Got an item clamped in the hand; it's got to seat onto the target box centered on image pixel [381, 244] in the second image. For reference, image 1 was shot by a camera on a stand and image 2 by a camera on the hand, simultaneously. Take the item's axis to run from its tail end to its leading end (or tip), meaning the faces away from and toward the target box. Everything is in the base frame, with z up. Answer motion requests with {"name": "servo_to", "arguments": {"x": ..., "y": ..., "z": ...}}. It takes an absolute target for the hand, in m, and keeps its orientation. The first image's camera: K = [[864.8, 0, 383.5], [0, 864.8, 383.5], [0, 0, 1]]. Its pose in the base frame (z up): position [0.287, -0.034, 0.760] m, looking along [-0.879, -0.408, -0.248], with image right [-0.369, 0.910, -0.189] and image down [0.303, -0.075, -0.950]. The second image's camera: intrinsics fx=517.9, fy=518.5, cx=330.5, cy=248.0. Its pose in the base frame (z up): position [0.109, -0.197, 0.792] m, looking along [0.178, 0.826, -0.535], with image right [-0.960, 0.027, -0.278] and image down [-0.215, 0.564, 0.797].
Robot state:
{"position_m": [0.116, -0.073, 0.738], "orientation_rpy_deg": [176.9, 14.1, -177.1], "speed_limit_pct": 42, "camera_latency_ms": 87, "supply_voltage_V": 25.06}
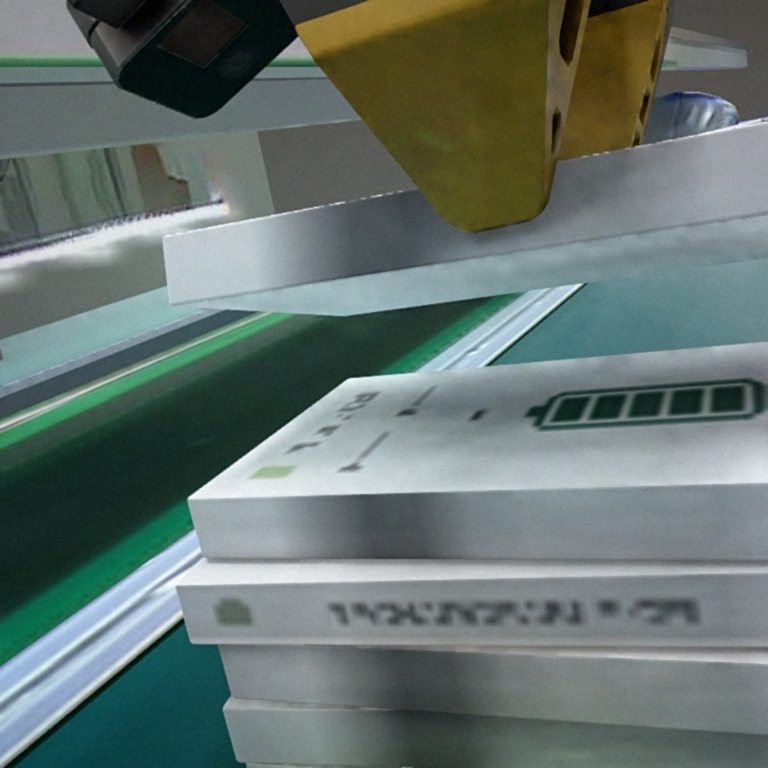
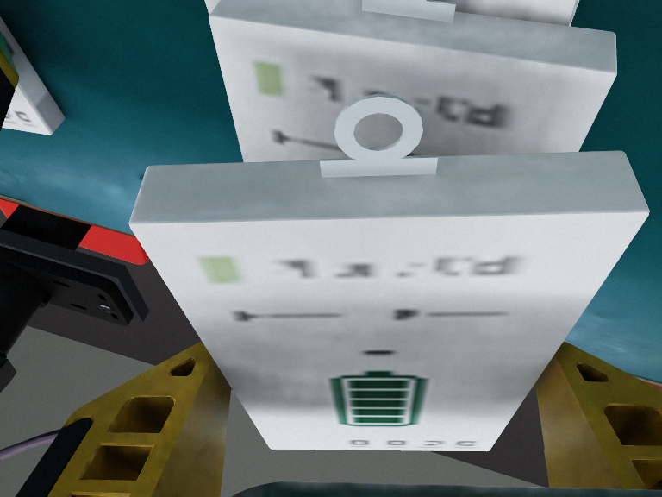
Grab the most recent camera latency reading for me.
87 ms
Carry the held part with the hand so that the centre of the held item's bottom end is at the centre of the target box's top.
{"name": "servo_to", "arguments": {"x": 0.121, "y": -0.076, "z": 0.711}}
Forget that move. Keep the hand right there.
{"name": "servo_to", "arguments": {"x": 0.116, "y": -0.073, "z": 0.738}}
